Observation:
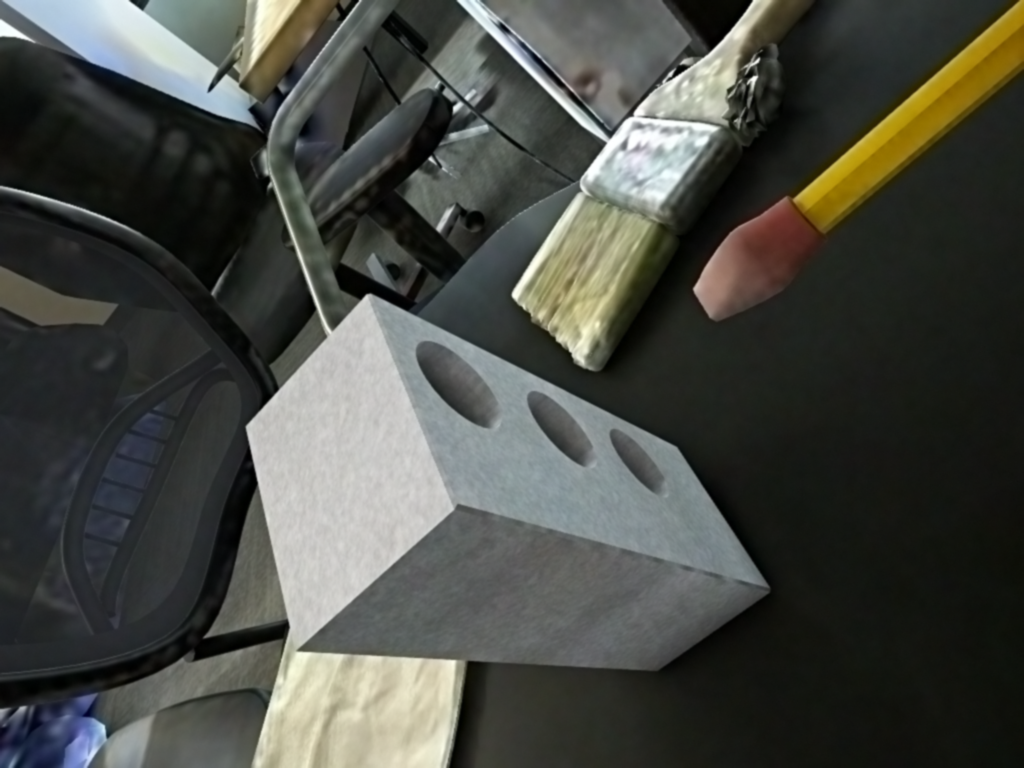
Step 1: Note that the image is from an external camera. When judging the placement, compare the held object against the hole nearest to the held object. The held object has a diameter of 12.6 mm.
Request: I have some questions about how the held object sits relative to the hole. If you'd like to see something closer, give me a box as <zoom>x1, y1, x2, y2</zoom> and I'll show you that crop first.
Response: <zoom>430, 90, 960, 620</zoom>
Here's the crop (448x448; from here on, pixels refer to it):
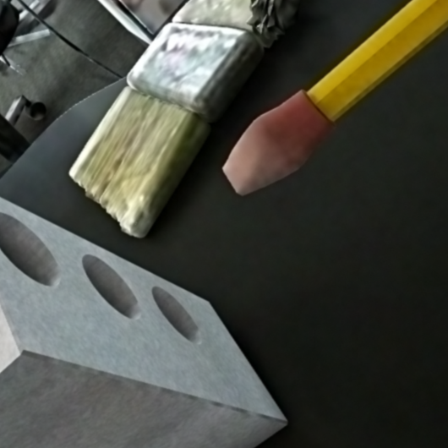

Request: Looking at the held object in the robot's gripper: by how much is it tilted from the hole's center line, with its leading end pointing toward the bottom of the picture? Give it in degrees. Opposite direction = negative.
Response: -1

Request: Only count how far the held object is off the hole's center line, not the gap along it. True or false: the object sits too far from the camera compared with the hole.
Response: True

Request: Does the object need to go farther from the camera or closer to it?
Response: Closer to the camera, by 2.1 mm.

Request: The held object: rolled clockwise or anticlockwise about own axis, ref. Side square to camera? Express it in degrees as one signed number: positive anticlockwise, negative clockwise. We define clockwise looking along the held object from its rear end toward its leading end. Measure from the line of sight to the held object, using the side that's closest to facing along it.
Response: -34

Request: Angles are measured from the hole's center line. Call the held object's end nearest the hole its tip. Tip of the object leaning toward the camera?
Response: No

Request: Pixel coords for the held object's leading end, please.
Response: (231, 182)

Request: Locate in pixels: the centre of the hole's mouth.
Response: (112, 286)

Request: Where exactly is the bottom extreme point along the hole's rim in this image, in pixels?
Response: (139, 317)

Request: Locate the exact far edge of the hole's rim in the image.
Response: (121, 277)

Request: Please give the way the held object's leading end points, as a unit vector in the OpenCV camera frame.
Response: [-0.64, 0.60, 0.47]

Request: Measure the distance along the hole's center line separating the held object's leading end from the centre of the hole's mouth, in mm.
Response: 32.8 mm

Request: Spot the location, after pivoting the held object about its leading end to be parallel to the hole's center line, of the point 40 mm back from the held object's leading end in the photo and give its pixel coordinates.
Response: (401, 32)

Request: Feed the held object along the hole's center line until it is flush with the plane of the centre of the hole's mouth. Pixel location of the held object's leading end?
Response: (115, 285)

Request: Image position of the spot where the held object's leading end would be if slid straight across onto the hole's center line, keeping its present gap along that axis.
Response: (229, 182)
